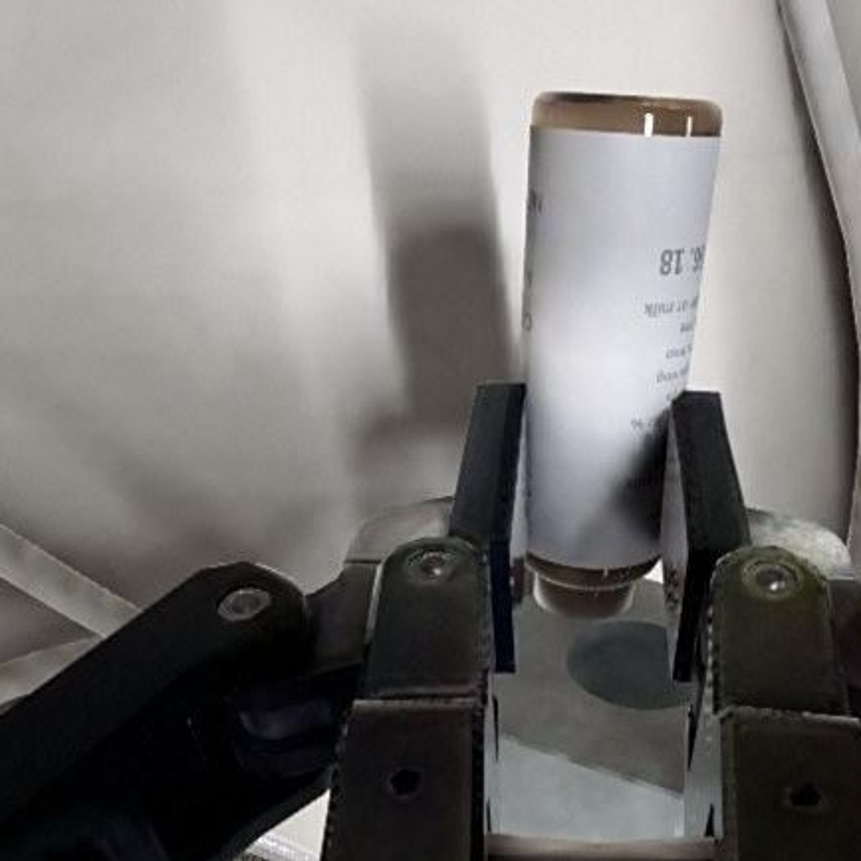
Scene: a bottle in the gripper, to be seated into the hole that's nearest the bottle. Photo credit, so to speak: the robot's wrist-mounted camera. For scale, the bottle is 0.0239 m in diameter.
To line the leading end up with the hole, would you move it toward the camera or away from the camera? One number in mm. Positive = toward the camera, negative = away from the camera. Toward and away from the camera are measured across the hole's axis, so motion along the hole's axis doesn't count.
0.3
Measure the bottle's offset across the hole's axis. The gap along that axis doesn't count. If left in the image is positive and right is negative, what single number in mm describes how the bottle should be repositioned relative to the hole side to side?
-10.3 mm
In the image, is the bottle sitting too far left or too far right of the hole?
Left
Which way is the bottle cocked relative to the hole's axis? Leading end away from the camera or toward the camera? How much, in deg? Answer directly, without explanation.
Toward, 4 deg
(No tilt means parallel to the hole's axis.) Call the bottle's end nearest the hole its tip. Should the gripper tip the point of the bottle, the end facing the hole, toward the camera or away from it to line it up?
Away from it
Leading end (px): (583, 595)
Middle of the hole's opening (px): (638, 662)
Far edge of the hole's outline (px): (641, 621)
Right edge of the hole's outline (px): (711, 671)
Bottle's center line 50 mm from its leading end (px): (613, 268)
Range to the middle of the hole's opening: 15.3 cm
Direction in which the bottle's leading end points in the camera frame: [-0.05, 0.86, 0.51]
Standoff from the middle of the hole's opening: 11.8 mm
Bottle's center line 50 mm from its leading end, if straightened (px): (616, 274)
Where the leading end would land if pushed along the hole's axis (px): (577, 653)
